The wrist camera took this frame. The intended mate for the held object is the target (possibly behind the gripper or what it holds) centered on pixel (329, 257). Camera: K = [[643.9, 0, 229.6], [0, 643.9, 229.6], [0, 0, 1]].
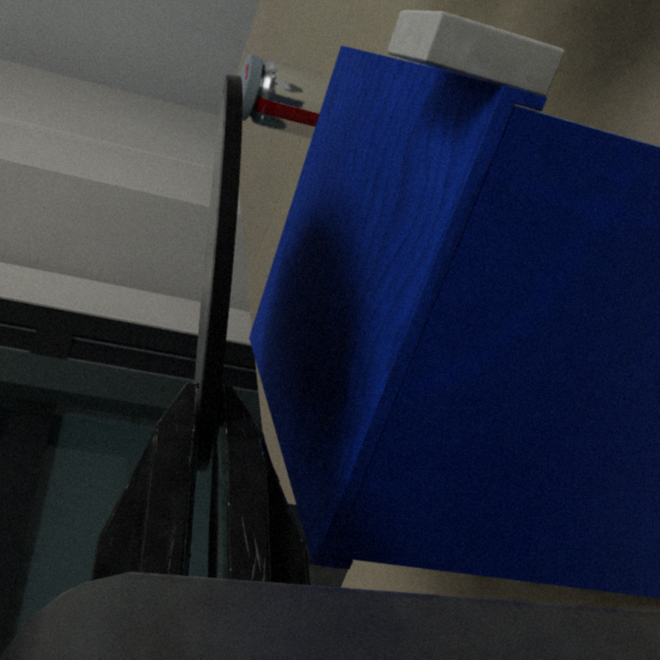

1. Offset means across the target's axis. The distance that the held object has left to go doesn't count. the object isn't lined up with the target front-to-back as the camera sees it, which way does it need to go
back, away from the camera

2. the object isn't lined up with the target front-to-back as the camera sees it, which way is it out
forward, toward the camera

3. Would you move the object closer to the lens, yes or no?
No

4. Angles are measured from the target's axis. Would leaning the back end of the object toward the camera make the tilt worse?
No

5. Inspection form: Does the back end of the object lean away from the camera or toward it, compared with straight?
The back end leans 8° away from the camera.

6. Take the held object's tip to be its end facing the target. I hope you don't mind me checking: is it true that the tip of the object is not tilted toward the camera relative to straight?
No

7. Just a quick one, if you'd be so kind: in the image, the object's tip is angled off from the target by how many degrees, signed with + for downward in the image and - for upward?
-7°

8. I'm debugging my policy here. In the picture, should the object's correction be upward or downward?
Upward
